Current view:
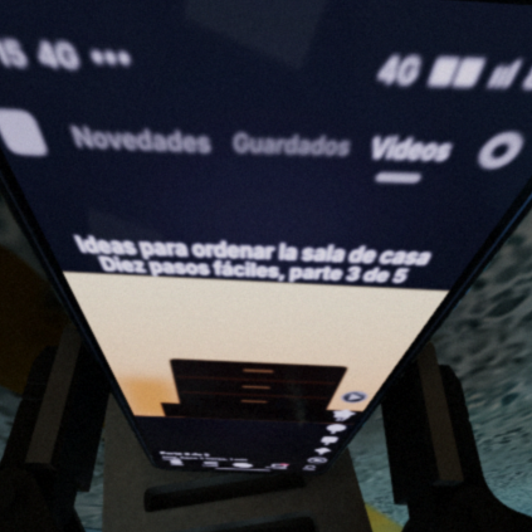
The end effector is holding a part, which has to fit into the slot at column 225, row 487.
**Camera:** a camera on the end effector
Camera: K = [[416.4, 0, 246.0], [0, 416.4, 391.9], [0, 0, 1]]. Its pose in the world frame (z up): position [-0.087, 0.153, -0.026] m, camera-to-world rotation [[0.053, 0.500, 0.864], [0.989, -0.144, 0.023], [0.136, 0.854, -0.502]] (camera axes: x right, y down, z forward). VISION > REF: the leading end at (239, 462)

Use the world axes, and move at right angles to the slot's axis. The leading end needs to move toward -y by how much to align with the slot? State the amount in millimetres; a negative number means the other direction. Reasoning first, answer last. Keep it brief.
Move to the right ≈ -8.9 mm, along [0.00, 0.99, -0.12]
Move further from the camera ≈ -4.4 mm, along [0.00, -0.12, -0.99]
y: -8.9 × 0.99 + -4.4 × -0.12 = -8.3 mm
So: 8.3
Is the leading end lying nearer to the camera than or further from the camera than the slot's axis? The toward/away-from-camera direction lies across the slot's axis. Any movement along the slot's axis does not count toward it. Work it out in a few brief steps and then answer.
Leading end at (239, 462), slot at (225, 487)
Gap along the axis ≈ 14.6 mm
Pushed straight in, it lands at (241, 473)
Its miss has a component of 9.0 px further from the camera
Scale that way ≈ 2.03 px/mm
Offset = 9.0 / 2.03 = 4.4 mm
So: Further
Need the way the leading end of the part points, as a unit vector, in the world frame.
[0.99, -0.09, -0.07]
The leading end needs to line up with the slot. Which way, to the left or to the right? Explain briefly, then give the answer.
Leading end at (239, 462), slot at (225, 487)
Gap along the axis ≈ 14.6 mm
Pushed straight in, it lands at (241, 473)
Its miss has a component of 18.8 px to the right
Scale that way ≈ 2.11 px/mm
Offset = 18.8 / 2.11 = 8.9 mm
So: Left
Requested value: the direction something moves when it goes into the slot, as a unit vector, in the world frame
[1.00, 0.00, 0.00]
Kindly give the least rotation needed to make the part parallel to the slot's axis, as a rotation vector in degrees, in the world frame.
[0, -4, 5]
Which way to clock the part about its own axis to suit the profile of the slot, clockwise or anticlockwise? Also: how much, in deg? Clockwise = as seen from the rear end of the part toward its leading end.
Anticlockwise, 10°
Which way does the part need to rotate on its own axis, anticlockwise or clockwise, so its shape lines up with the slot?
Anticlockwise
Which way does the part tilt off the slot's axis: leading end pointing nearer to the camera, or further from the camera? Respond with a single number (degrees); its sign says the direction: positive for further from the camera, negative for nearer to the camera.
5
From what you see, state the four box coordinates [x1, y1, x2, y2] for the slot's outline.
[143, 462, 309, 512]
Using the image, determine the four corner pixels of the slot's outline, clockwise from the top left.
(143, 488), (304, 462), (309, 486), (143, 512)
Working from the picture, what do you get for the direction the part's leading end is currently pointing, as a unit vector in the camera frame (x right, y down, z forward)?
[-0.04, 0.45, 0.89]
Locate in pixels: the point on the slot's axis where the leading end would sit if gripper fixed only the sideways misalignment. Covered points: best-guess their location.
(222, 477)
